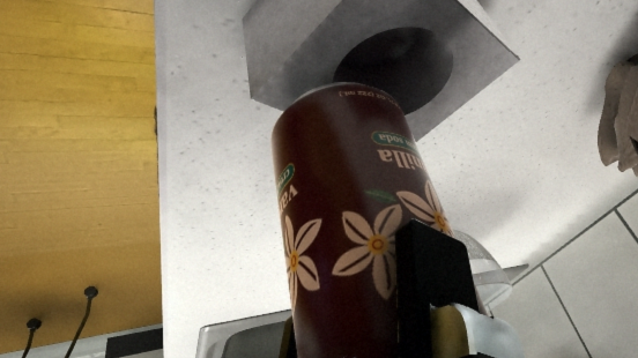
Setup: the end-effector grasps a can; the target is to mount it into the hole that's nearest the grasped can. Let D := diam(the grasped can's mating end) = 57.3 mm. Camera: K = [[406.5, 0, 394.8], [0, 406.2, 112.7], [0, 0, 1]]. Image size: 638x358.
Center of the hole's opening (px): (394, 78)
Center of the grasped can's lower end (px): (335, 119)
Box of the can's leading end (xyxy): [280, 80, 387, 152]
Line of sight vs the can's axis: 49.8°
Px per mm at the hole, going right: 2.2
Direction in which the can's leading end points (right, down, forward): [-0.29, -0.73, 0.62]
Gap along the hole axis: 11.3 mm
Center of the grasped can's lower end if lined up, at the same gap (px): (401, 96)
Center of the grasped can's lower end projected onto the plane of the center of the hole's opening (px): (330, 101)
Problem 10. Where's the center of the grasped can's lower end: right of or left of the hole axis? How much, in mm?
30.9 mm left
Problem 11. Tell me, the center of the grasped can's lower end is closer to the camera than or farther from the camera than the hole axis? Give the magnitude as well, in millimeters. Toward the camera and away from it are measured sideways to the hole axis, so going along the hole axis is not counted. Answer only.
0.3 mm farther
